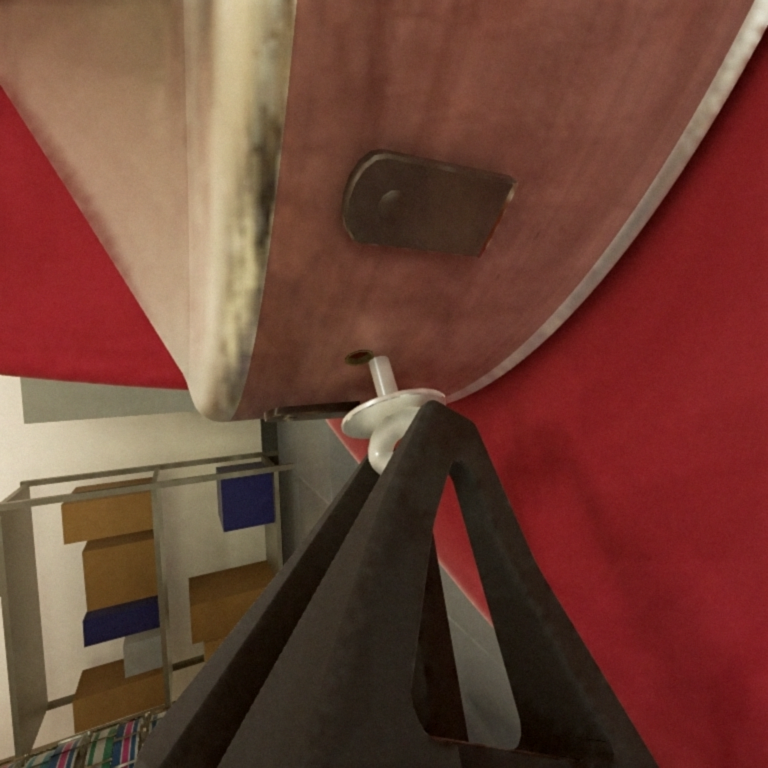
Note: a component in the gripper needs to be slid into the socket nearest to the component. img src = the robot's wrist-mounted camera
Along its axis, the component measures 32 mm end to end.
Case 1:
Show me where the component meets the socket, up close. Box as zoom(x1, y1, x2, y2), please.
zoom(320, 340, 440, 460)
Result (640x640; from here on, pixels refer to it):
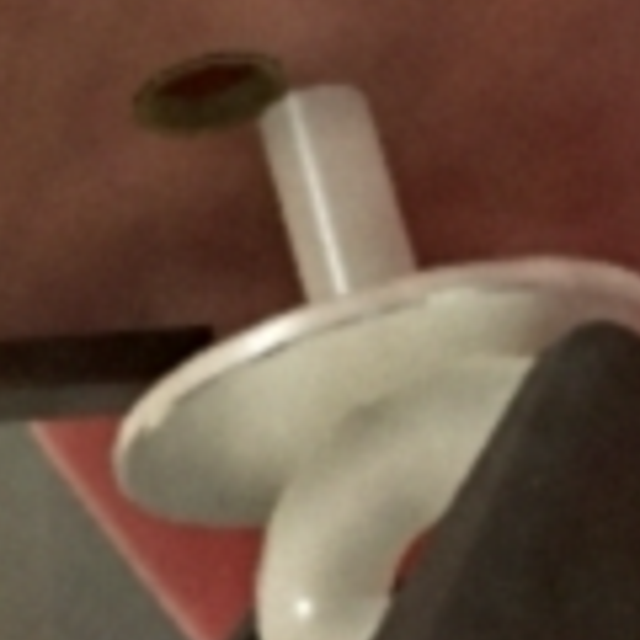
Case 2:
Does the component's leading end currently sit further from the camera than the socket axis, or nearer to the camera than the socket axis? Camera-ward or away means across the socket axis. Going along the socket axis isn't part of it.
Further
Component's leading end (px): (312, 113)
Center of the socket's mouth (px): (211, 99)
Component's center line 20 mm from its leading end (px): (419, 482)
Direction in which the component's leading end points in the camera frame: [-0.25, -0.88, 0.40]
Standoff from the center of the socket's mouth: 1.5 mm
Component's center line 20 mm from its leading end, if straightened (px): (416, 485)
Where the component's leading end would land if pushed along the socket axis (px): (305, 88)
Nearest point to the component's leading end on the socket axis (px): (218, 125)
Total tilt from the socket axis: 1°
